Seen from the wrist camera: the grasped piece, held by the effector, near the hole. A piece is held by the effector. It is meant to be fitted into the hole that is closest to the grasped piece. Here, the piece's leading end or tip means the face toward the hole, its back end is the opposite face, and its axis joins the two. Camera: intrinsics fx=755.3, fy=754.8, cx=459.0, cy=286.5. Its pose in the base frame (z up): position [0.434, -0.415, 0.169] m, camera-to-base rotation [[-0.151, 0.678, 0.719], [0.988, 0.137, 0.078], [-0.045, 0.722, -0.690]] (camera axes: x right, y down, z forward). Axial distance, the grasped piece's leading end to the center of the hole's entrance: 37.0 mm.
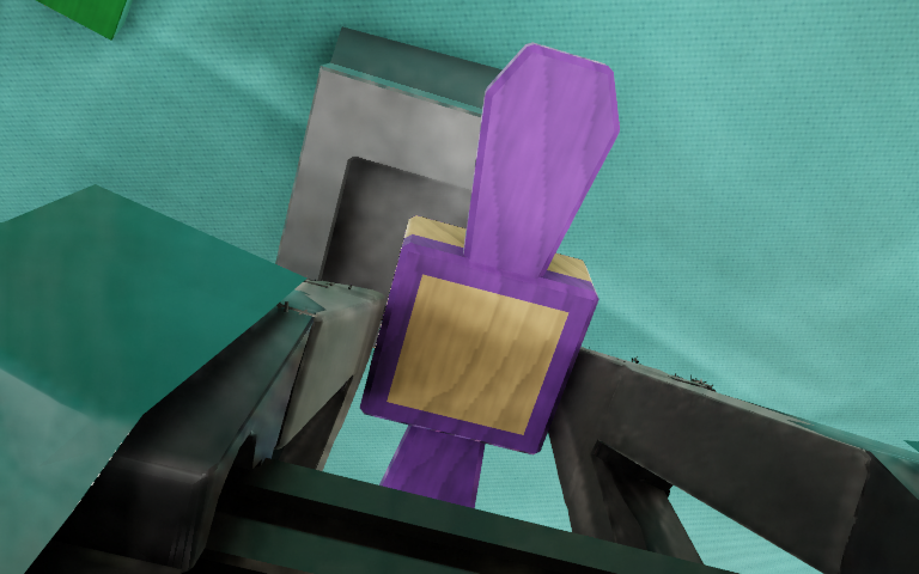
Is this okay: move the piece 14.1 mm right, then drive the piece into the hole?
No. That move goes the wrong way. Tilt the piece's back end 4° toward the camera, pivoting on its leading end. Shift the piece 14.1 mm left. Then push it straight in.

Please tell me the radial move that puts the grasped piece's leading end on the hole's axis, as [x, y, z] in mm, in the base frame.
[1.0, -14.0, 0.3]

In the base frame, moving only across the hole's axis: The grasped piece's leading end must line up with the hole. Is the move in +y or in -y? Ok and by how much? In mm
14.0 mm -y

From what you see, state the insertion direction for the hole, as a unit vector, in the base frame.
[0.46, 0.02, -0.89]

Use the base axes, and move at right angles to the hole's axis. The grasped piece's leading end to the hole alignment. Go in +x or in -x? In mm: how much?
1.0 mm +x
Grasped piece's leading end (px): x=474, y=316
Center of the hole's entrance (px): x=406, y=252
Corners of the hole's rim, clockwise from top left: x=349, y=154, x=505, y=199, x=459, y=341, x=312, y=302
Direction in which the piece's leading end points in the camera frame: [0.01, -0.39, 0.92]
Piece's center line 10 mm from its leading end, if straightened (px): x=476, y=337
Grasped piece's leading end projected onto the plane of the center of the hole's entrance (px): x=469, y=256
